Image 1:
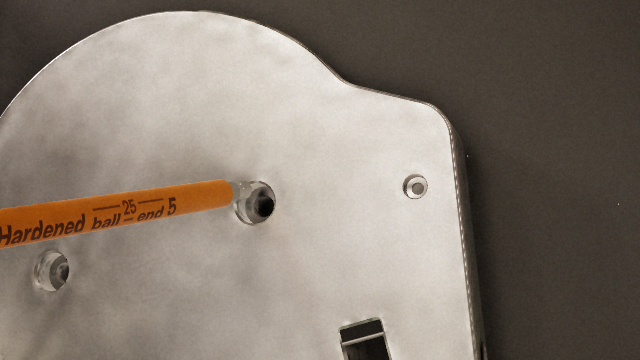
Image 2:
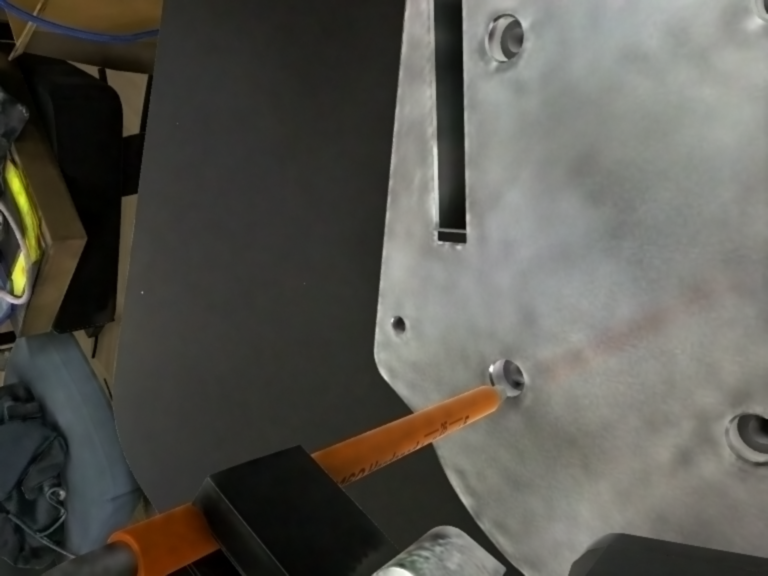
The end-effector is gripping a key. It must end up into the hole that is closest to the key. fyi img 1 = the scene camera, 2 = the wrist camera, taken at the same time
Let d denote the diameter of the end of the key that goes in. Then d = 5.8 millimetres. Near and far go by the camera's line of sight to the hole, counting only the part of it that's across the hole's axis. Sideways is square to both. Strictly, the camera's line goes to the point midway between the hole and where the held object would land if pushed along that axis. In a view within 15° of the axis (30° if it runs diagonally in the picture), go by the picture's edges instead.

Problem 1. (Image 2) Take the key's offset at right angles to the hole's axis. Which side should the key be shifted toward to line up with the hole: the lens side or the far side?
the lens side
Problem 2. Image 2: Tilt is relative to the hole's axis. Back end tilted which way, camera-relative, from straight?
Toward the camera.
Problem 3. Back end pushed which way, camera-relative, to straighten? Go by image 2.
Away from the camera.
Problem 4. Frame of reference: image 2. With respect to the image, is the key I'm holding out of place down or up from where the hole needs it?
down
